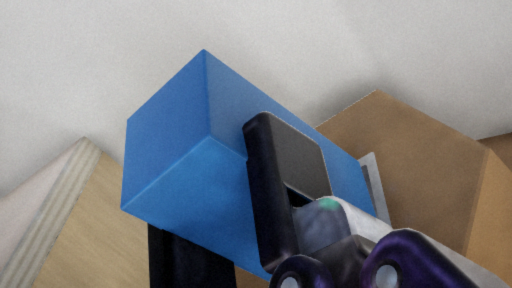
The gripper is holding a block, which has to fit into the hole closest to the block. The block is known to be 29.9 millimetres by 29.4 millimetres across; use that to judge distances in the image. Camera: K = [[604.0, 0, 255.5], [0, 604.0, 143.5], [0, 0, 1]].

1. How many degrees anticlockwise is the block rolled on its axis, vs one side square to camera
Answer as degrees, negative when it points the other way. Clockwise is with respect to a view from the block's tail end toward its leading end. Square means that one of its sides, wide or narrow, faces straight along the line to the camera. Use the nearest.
-35
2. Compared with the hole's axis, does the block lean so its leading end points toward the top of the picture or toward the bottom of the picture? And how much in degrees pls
3° up
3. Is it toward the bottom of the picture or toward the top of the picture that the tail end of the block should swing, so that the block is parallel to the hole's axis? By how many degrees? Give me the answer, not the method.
3° up
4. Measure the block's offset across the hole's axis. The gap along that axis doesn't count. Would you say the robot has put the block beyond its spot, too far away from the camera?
No
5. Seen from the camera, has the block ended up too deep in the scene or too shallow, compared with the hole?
Too shallow
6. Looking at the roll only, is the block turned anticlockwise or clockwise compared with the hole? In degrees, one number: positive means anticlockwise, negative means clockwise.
4
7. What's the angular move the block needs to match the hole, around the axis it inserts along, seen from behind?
4 degrees clockwise
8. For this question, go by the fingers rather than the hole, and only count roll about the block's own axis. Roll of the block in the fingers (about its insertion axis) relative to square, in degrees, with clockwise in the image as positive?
-3°
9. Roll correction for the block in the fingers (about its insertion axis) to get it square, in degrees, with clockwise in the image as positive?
3°
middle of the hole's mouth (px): [330, 229]
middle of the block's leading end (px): [330, 228]
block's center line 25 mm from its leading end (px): [268, 190]
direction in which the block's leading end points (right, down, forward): [0.70, 0.46, 0.55]
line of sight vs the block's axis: 47°
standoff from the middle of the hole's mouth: 4.4 mm
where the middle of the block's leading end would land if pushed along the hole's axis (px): [339, 234]
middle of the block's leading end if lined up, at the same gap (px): [321, 223]
